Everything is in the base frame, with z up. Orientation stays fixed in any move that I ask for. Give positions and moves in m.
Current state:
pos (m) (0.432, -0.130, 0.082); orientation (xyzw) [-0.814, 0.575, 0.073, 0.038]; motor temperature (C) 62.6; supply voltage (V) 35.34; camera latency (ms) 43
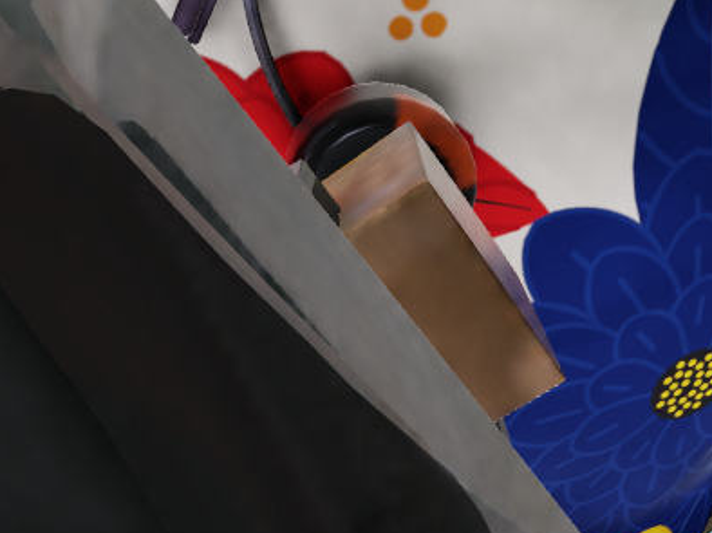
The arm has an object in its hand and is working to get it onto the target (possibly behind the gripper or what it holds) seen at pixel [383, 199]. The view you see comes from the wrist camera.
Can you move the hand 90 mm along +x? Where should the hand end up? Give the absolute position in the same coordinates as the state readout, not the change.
(0.522, -0.130, 0.082)

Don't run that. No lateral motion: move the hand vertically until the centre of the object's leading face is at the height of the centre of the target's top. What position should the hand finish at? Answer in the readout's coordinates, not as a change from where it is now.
(0.432, -0.130, 0.066)
